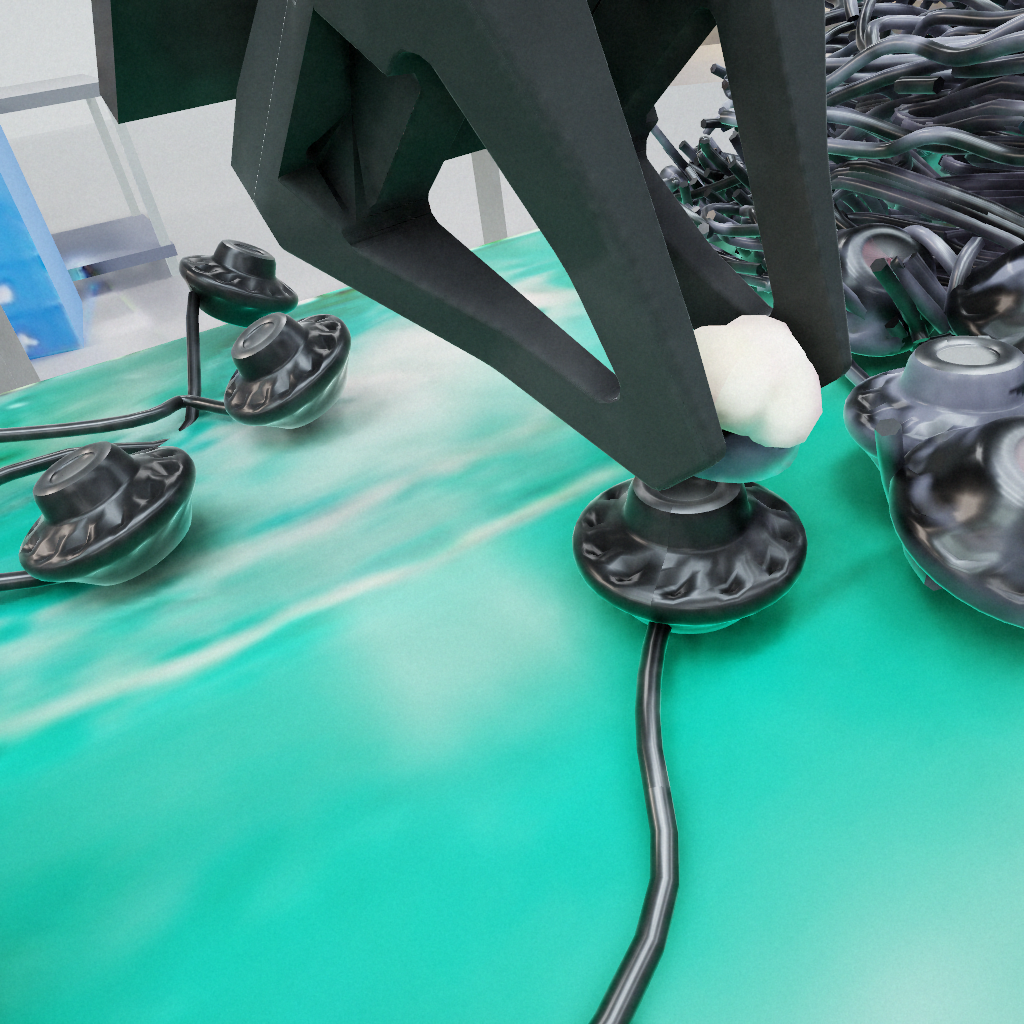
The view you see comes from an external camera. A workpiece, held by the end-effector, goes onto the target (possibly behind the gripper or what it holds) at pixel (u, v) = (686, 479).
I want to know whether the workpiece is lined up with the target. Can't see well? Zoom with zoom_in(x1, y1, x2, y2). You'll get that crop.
zoom_in(550, 260, 890, 600)
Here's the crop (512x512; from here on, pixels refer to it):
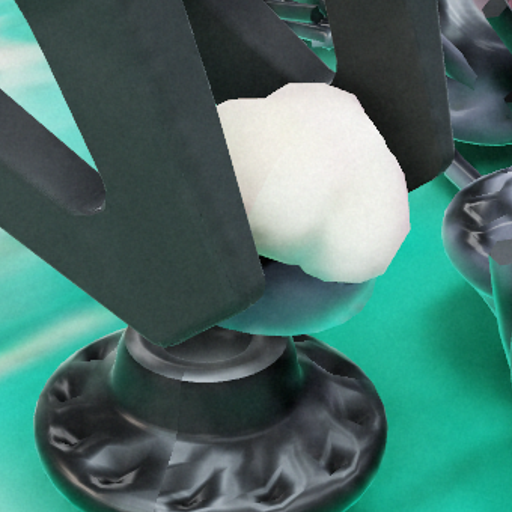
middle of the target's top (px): (205, 331)
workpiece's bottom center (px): (255, 261)
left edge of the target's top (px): (121, 330)
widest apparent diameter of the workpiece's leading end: 238 px
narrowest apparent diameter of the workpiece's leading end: 134 px
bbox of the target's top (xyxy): [122, 288, 290, 378]
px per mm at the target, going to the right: 9.1
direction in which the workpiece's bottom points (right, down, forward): [-0.01, 0.74, 0.68]
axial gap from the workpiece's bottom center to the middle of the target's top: 8.2 mm
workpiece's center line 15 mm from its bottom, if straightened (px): (259, 132)
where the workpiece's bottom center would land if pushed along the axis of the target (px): (253, 324)
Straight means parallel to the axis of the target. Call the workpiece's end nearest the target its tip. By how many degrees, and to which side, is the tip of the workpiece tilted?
9° to the left
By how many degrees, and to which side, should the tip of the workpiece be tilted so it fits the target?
9° to the right
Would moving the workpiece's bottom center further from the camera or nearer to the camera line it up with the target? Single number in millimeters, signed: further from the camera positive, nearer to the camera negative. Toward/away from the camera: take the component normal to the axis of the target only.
-1.4
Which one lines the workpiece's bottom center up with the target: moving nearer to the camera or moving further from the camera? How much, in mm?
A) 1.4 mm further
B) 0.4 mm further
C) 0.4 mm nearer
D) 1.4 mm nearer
D
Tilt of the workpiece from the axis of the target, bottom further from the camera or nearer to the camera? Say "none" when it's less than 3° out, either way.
further
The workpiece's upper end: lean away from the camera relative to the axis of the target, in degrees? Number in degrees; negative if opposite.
-6
